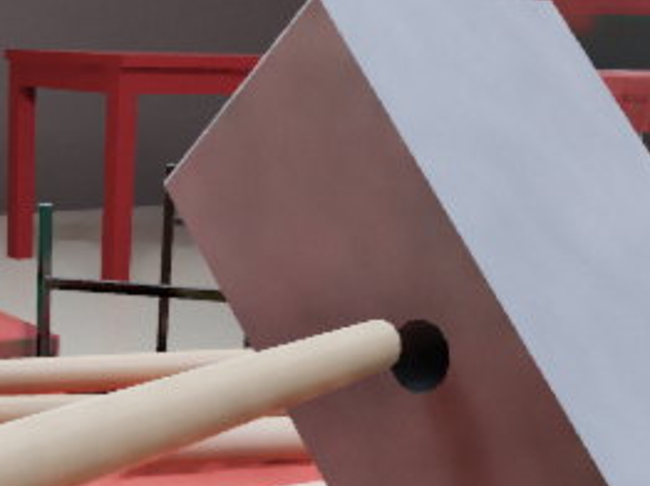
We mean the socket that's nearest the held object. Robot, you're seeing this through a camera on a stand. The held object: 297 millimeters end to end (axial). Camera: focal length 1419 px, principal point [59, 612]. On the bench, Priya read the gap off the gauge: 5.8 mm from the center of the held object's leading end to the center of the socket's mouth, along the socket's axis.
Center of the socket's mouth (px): [419, 356]
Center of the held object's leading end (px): [383, 343]
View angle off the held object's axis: 37°
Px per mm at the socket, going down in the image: 11.5
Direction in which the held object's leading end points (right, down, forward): [0.73, -0.31, 0.61]
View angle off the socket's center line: 38°
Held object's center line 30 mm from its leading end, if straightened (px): [114, 388]
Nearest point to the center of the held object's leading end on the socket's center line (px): [375, 364]
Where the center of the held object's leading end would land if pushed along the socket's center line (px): [426, 336]
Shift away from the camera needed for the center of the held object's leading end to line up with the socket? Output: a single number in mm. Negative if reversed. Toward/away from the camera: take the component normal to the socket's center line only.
1
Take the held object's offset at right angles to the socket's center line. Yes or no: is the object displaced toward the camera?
Yes
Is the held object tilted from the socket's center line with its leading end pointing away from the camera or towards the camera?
Away
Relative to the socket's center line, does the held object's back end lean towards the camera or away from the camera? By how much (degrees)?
Towards, 3°
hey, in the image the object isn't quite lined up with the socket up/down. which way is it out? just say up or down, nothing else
up
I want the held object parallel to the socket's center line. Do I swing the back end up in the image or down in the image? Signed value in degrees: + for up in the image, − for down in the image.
6
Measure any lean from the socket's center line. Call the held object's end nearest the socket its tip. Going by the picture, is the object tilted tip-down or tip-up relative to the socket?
tip-up
